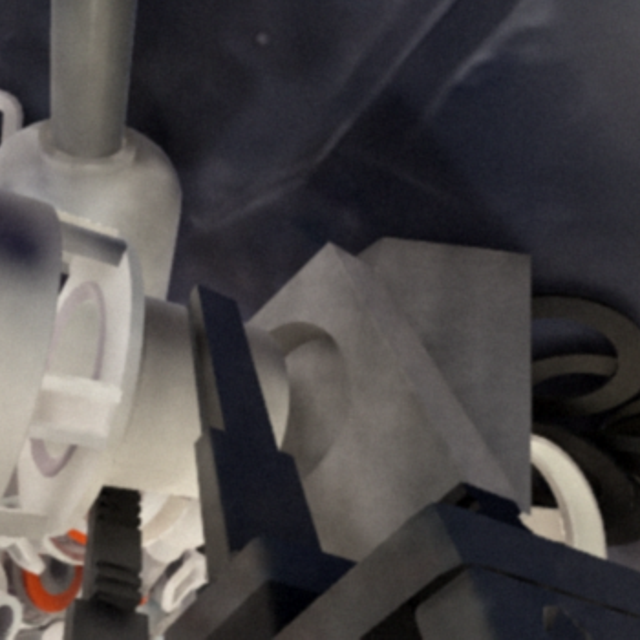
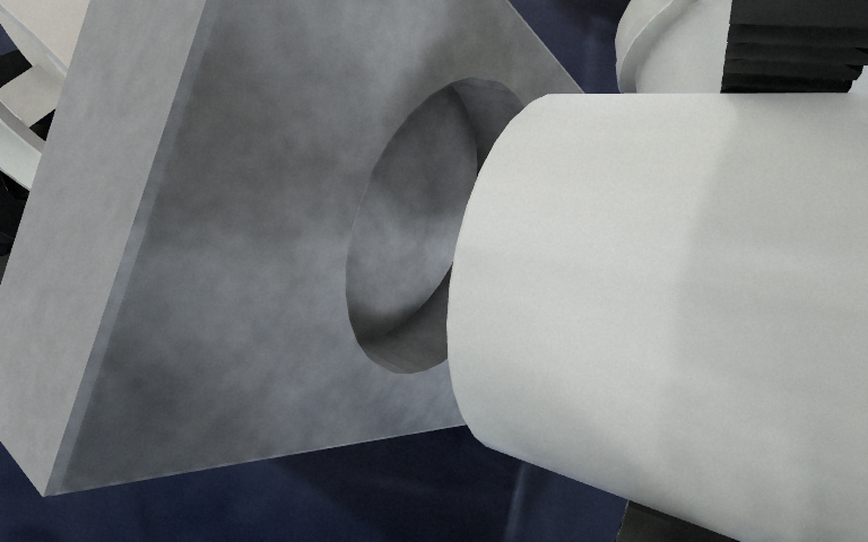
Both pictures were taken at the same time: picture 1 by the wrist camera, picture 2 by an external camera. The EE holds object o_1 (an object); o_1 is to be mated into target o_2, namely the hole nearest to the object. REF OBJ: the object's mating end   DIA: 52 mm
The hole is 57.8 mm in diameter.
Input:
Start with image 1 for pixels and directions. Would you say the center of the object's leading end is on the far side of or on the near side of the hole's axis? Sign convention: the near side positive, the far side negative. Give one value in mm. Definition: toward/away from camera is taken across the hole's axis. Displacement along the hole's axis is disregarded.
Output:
11.2
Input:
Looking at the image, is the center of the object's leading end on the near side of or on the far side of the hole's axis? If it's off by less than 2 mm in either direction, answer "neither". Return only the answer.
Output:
near side
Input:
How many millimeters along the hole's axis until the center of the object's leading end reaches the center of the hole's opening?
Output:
24.7 mm
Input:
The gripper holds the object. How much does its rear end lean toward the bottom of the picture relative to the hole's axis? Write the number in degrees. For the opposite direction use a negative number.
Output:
7
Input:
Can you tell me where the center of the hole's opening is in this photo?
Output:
[278, 403]
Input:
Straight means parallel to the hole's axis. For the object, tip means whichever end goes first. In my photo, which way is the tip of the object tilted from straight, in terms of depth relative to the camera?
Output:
Toward the camera
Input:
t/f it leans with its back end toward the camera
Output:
false
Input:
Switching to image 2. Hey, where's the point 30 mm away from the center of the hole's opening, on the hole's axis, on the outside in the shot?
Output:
[603, 288]
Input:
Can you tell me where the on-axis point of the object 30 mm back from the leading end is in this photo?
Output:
[768, 316]
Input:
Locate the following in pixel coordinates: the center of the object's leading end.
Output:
[540, 275]
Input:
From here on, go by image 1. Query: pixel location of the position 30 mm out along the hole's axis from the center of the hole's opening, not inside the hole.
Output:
[210, 376]
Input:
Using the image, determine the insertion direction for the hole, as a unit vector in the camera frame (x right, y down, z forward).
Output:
[0.78, 0.35, 0.52]
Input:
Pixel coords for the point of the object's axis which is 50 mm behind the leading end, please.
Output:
[77, 378]
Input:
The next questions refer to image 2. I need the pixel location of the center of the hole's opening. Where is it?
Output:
[457, 234]
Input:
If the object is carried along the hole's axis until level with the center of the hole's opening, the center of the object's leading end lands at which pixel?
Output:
[415, 228]
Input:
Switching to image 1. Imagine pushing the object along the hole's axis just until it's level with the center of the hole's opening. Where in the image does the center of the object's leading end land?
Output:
[293, 432]
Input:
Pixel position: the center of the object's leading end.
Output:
[236, 411]
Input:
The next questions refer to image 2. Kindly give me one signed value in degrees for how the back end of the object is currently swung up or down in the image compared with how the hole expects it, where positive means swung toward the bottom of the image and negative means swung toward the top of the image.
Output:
-10°
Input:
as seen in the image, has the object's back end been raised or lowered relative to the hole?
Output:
it's been raised.
